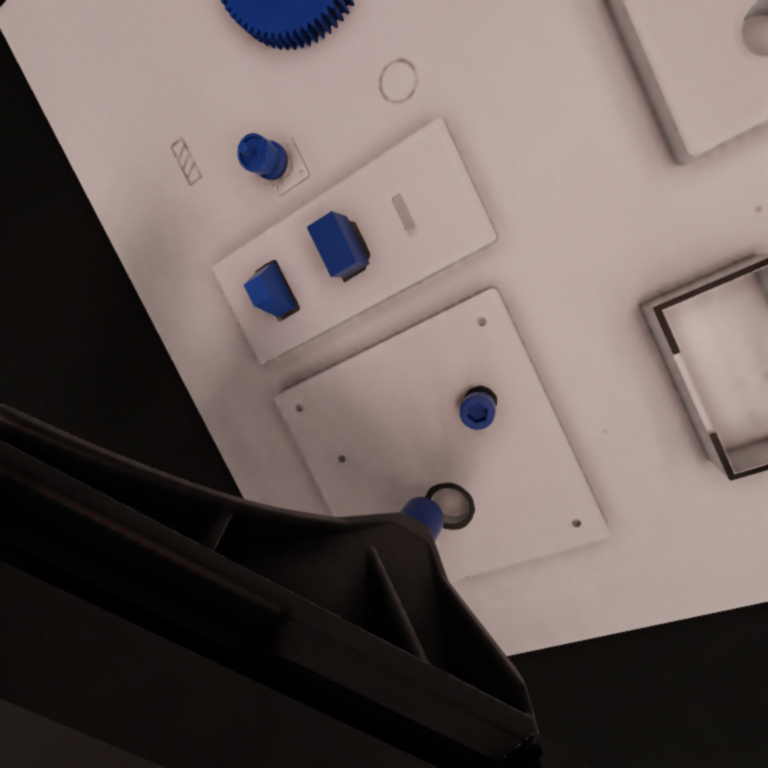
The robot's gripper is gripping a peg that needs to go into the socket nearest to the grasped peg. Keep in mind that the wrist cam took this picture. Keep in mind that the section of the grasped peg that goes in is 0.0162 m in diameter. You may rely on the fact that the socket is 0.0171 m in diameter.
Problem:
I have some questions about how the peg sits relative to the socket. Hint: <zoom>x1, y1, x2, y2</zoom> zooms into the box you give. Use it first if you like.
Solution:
<zoom>380, 420, 520, 560</zoom>
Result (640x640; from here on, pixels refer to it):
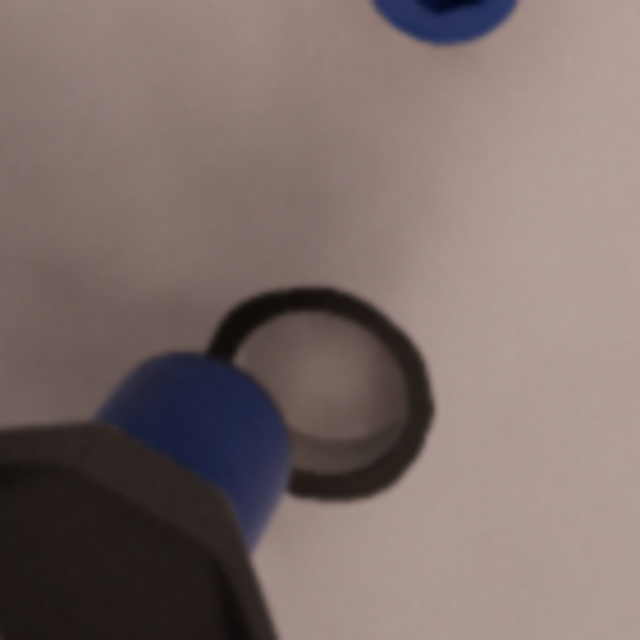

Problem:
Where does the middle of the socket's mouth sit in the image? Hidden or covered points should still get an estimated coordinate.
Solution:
[317, 395]

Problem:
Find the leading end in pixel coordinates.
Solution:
[197, 443]

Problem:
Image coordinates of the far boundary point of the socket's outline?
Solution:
[287, 471]

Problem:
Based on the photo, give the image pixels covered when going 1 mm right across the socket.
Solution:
10.8

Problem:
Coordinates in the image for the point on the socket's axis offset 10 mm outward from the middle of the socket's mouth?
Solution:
[300, 445]

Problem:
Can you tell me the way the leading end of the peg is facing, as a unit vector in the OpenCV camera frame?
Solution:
[0.33, -0.12, 0.94]

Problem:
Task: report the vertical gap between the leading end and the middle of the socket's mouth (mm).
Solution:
27.6 mm

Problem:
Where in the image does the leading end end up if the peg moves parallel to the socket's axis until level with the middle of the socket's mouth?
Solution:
[256, 307]

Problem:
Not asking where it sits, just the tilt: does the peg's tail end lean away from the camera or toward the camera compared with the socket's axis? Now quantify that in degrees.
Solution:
Toward, 3°

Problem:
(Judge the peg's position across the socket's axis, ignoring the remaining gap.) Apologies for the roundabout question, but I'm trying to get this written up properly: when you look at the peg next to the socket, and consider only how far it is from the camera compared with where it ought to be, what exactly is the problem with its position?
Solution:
It's too close to the camera

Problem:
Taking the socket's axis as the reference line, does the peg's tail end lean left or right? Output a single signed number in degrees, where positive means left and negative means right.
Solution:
4
